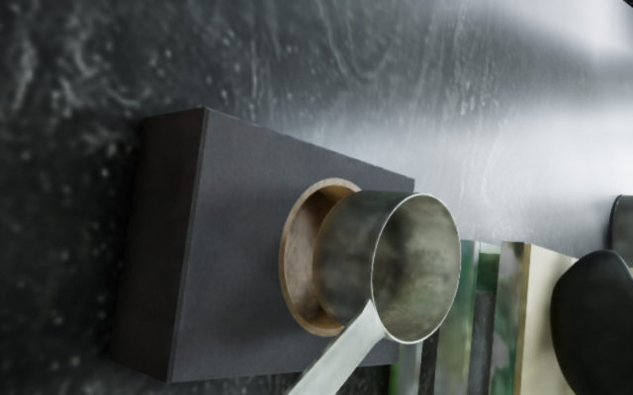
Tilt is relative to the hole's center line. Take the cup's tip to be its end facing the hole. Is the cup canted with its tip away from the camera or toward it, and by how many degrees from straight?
Tip away from the camera, 3°
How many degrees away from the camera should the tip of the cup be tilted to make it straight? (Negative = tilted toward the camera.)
-3°
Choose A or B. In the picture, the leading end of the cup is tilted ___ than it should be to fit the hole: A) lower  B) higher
B
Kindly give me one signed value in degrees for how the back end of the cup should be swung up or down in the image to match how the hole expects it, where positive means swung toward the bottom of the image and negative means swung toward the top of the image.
-3°
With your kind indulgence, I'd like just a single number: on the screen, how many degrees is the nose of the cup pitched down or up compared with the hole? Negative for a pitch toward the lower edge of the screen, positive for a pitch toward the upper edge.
+3°
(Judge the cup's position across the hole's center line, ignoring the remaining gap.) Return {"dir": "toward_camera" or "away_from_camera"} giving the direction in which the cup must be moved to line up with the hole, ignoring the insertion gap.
{"dir": "toward_camera"}
